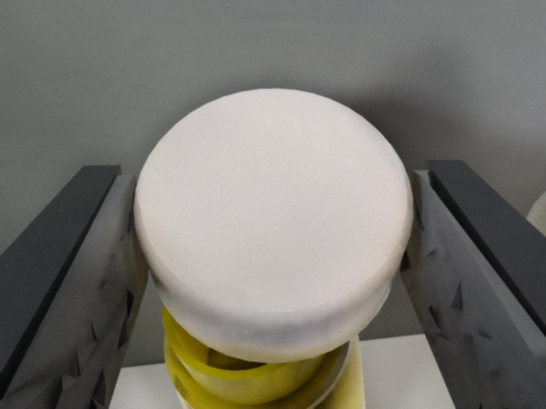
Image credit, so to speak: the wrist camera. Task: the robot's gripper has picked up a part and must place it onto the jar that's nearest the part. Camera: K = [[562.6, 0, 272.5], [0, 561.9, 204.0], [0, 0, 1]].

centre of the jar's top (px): (242, 298)
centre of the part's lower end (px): (273, 245)
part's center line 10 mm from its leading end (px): (273, 205)
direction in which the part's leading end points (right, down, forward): [0.00, 0.53, 0.85]
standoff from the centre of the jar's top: 16 mm
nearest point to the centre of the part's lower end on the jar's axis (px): (218, 240)
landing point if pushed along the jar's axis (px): (290, 304)

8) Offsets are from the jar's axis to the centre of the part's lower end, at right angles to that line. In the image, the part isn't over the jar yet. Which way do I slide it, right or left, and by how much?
Left, 7 mm

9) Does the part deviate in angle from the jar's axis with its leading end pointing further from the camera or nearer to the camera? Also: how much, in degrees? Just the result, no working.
8.6° further

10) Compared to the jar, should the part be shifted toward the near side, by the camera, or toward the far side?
Toward the far side, 4 mm.

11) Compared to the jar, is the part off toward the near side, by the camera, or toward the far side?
Toward the near side, 4 mm.

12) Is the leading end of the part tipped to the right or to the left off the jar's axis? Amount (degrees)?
6.6° left

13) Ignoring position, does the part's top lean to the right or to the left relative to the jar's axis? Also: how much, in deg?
6.6° right
